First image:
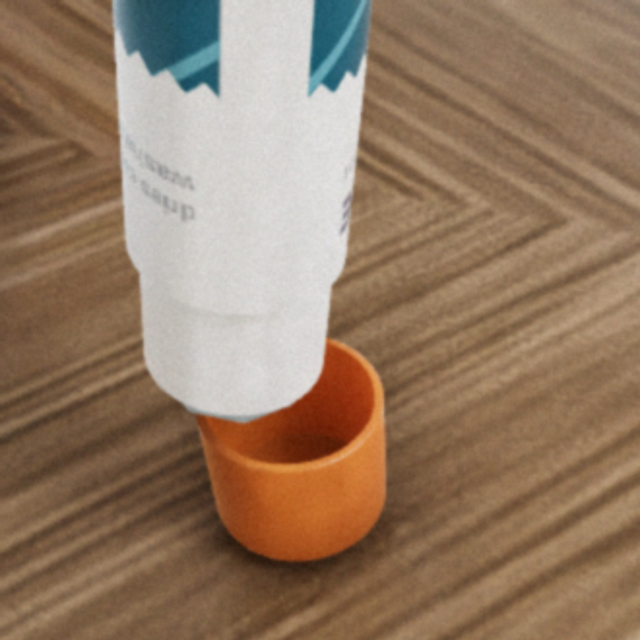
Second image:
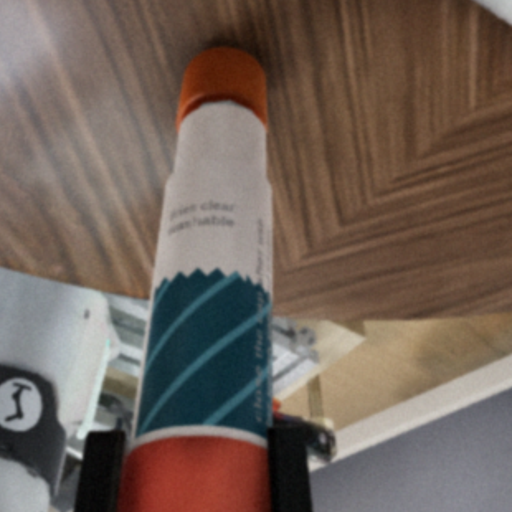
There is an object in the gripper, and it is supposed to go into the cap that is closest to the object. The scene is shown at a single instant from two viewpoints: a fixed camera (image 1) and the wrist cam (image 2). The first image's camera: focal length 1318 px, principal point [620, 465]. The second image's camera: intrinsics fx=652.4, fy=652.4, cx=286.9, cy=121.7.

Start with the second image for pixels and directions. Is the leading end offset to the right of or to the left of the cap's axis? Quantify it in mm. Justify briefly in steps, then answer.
Leading end at [223, 124], cap at [221, 126]
Gap along the axis ≈ 7.7 mm
Pushed straight in, it lands at [224, 107]
Its miss has a component of 1.6 px right
Scale that way ≈ 3.52 px/mm
Offset = 1.6 / 3.52 = 0.5 mm
Answer: Right, 0.5 mm
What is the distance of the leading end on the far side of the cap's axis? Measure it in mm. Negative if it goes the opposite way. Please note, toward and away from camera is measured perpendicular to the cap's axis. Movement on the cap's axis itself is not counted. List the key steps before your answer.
The second image: leading end at [223, 124], cap at [221, 126]
The first image: leading end at [234, 371], cap at [290, 398]
Let g be the gap along the axis, d the offset away from the second image's camera, and s the offset to the right in the second image
s ≈ 0.5 mm
In the second image it looks -0.5 mm out along the axis: 0.63 g + 0.78 d = -0.5
In the first image it looks -6.9 mm across the axis (right is positive): 0.98 d - 0.18 s = -6.9
Solving: g = 7.8 mm, d = -6.9 mm
Answer: -6.9
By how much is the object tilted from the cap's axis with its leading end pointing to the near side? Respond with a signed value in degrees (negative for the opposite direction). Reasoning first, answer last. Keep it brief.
Leading end at [223, 124]
50 mm back along its center line: [212, 289]
If it were straight, that would be at [213, 271]
The difference has a component of 19.4 px to the far side
At about 2.92 px/mm, that's 19.4 / 2.92 = 6.6 mm
Its rear end leans asin(6.6 / 50) = 8° that way, so its leading end points to the near side
Answer: +8
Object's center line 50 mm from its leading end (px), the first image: [243, 54]
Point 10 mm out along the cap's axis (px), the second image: [220, 149]
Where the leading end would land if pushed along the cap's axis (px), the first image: [241, 408]
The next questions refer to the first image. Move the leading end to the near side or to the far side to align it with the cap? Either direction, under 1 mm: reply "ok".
ok
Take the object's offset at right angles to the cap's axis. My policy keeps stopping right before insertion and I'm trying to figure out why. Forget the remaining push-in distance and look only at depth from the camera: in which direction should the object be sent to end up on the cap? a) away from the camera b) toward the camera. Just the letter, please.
a
